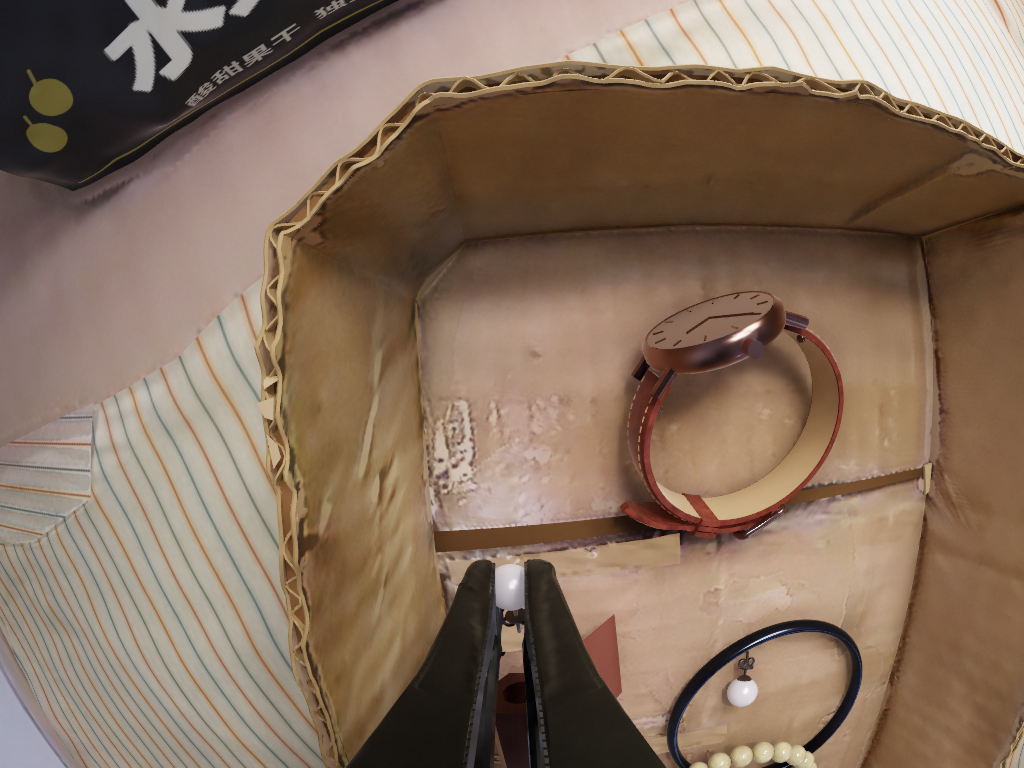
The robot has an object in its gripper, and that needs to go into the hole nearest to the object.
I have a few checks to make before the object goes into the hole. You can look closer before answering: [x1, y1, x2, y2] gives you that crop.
[420, 510, 650, 740]
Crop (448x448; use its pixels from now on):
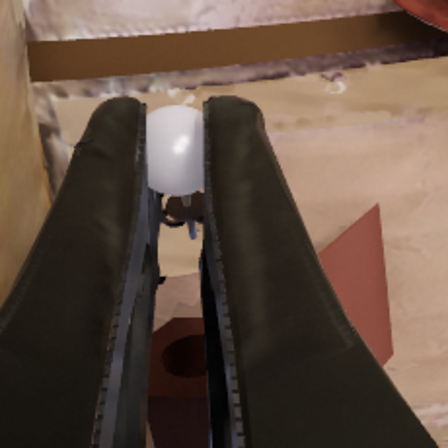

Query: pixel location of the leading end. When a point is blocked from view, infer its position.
(194, 238)

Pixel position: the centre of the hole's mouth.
(195, 355)

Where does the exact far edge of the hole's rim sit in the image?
(191, 335)

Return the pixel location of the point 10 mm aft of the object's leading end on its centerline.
(181, 174)

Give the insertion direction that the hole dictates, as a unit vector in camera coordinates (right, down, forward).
[0.16, 0.99, 0.06]

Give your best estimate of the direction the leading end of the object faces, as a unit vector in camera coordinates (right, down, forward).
[0.14, 0.94, 0.32]

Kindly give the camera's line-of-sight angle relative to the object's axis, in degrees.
44°

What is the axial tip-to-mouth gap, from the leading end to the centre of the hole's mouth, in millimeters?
15.4 mm

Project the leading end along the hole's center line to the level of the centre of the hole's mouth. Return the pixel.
(214, 343)

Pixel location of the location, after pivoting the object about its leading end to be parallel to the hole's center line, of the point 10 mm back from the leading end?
(179, 161)

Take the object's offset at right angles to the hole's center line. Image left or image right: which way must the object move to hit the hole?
Image left

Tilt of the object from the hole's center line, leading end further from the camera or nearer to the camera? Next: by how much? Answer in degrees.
further, 15°

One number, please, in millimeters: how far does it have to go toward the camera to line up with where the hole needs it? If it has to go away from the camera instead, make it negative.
+1.6 mm

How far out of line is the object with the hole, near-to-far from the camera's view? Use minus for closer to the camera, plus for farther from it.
+1.6 mm

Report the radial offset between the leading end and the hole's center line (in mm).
2.9 mm
